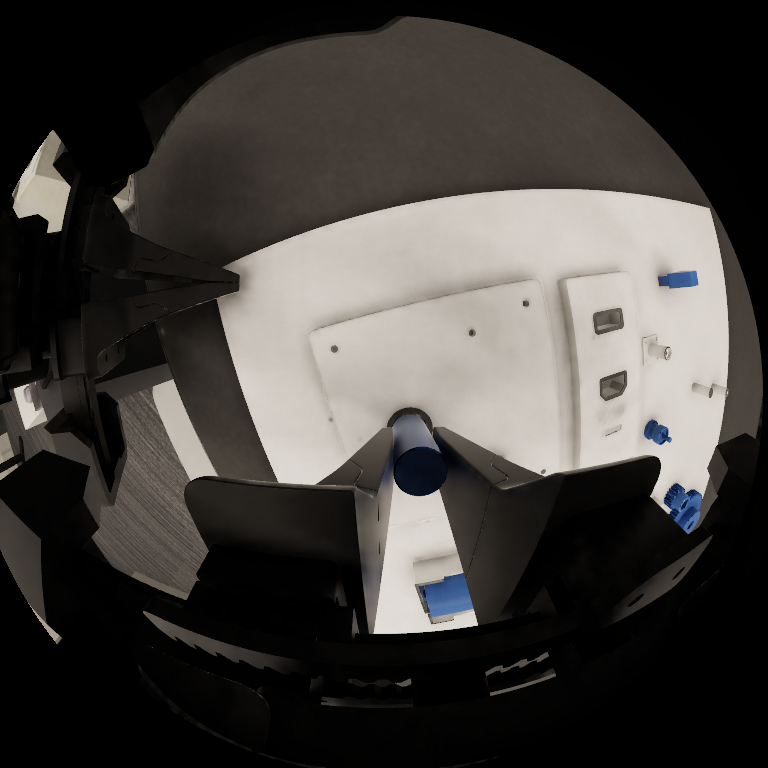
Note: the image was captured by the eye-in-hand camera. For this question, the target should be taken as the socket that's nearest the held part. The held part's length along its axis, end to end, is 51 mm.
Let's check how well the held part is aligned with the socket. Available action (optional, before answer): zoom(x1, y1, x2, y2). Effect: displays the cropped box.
zoom(310, 390, 480, 560)
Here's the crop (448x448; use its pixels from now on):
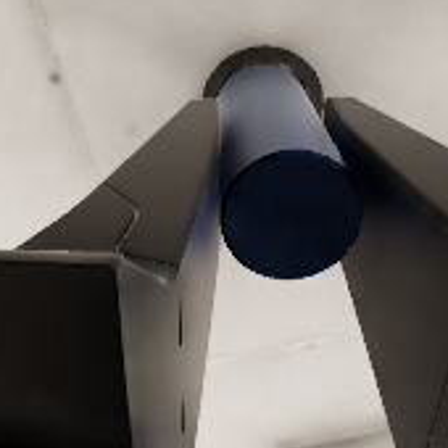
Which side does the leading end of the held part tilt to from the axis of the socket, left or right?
Left
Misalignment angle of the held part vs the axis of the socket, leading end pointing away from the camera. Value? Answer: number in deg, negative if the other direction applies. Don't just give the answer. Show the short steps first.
If it were straight, the held part would be seen about 23° from end-on
It's seen about 16° from end-on
Its tail end leans 23 - 16 = 7° toward the camera, so its leading end points away from the camera
Answer: 7
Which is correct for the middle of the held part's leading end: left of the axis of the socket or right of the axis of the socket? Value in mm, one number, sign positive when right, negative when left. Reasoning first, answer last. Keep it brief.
Leading end at (261, 108), socket at (262, 104)
Gap along the axis ≈ 2.2 mm
Pushed straight in, it lands at (261, 103)
Its miss has a component of 1.8 px left
Scale that way ≈ 5.64 px/mm
Offset = 1.8 / 5.64 = 0.3 mm
Answer: -0.3
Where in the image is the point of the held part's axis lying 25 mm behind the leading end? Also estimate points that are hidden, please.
(275, 153)
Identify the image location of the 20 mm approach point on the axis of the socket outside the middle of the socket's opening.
(269, 153)
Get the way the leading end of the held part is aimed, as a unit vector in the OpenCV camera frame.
[0.01, -0.09, 1.00]
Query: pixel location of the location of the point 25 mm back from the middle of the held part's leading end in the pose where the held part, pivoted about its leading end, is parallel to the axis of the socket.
(270, 175)
